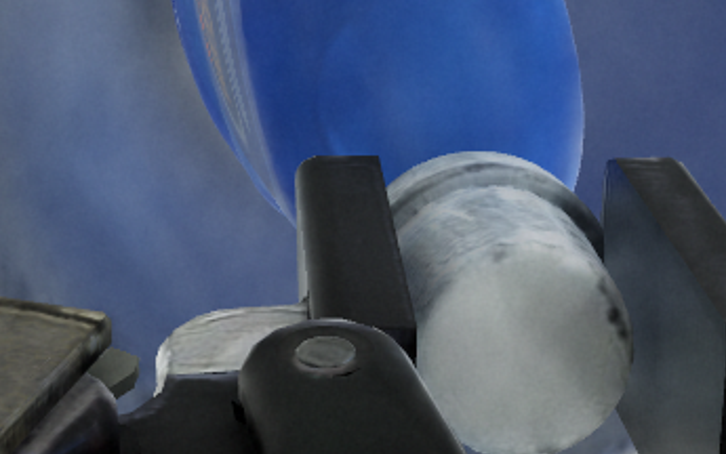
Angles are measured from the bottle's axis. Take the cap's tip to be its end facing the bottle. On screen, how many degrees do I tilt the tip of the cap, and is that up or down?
3°, up
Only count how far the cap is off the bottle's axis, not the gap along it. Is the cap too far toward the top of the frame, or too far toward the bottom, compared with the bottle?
Too far toward the bottom
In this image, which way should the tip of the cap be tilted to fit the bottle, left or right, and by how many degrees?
Left, 2 degrees
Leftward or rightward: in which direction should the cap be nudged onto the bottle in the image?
Rightward
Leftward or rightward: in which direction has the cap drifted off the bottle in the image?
Leftward
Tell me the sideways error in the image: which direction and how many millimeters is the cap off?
Left, 3 mm
